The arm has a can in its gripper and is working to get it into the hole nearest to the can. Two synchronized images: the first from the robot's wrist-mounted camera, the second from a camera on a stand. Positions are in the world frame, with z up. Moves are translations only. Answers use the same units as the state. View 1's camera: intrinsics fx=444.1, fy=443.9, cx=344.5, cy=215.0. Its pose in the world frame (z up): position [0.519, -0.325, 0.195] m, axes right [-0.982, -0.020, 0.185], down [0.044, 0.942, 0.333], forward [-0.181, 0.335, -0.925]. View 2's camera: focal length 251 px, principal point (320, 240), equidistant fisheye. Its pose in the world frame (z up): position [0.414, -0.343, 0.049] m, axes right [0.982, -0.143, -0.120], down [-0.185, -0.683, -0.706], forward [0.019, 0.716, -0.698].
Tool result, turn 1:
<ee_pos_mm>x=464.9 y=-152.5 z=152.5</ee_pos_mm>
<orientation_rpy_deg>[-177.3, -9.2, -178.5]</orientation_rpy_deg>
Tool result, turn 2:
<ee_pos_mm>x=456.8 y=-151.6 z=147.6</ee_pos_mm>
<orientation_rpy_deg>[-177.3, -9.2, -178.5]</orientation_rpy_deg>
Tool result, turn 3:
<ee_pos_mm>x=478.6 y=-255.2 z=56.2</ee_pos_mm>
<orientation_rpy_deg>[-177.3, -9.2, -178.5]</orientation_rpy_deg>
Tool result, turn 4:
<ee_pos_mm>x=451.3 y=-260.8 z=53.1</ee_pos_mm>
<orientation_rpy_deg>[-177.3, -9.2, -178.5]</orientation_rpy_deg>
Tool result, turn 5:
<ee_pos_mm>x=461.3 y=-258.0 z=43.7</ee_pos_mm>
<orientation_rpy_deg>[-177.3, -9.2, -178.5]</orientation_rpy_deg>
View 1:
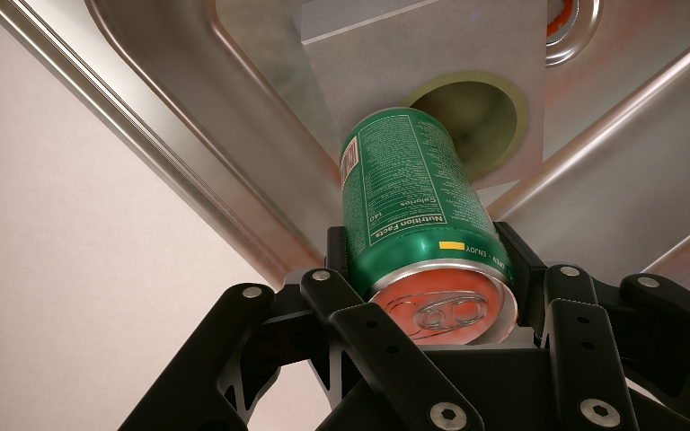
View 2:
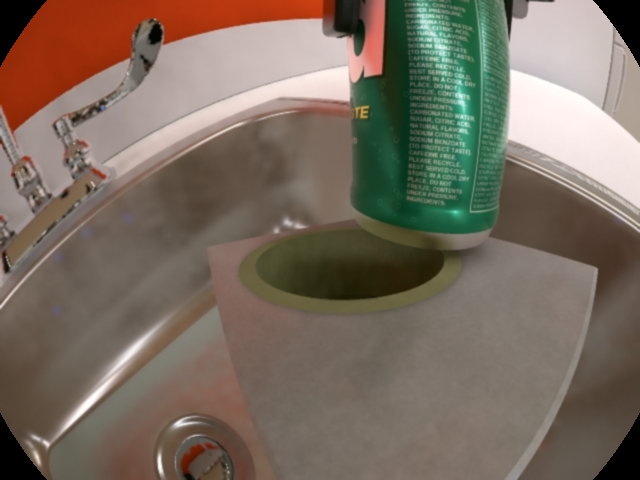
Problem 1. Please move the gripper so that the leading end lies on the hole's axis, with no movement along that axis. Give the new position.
x=431.9 y=-263.8 z=50.2
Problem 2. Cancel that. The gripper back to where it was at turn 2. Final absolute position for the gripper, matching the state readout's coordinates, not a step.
x=456.8 y=-151.6 z=147.6
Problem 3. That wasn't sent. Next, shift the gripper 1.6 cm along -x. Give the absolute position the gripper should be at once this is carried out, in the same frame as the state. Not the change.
x=445.3 y=-258.0 z=43.7
